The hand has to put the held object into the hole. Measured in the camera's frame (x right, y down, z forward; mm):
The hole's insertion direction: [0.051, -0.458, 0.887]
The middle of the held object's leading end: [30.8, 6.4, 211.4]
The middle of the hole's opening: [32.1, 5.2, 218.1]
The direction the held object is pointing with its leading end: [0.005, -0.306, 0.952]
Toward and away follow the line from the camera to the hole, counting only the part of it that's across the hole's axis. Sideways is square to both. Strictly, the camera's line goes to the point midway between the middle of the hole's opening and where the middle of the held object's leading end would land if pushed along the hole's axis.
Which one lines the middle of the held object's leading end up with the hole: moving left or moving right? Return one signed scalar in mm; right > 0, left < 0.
1
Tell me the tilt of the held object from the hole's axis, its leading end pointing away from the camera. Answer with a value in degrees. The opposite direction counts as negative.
9
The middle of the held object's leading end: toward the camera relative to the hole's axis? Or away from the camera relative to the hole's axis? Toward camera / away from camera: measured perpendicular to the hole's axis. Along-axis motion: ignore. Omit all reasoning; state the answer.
Toward
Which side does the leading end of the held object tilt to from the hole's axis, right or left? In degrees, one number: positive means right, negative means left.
-4
